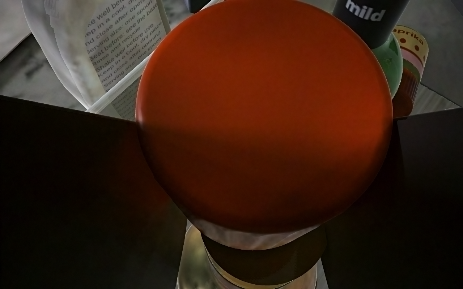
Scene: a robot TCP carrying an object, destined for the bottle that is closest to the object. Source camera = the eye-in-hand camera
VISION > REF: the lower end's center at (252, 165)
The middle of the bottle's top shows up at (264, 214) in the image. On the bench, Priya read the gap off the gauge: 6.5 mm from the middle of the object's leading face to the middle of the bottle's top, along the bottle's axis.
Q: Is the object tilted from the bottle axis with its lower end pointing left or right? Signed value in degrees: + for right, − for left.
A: -1
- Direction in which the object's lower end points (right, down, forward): [0.00, 0.33, 0.94]
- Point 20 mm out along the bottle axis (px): (279, 169)
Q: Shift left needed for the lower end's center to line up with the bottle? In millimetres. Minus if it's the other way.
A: -3
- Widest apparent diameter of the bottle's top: 135 px
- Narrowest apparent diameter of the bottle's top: 129 px
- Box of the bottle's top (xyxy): [199, 153, 331, 285]
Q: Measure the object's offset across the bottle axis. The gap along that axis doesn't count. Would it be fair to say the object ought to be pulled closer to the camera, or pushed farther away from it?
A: pulled
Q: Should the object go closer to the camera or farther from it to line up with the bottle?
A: Closer
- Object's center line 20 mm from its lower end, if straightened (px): (261, 89)
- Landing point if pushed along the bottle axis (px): (250, 179)
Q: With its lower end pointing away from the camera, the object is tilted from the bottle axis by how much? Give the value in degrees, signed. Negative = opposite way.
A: 5
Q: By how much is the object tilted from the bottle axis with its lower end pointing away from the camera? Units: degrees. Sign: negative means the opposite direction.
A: 5
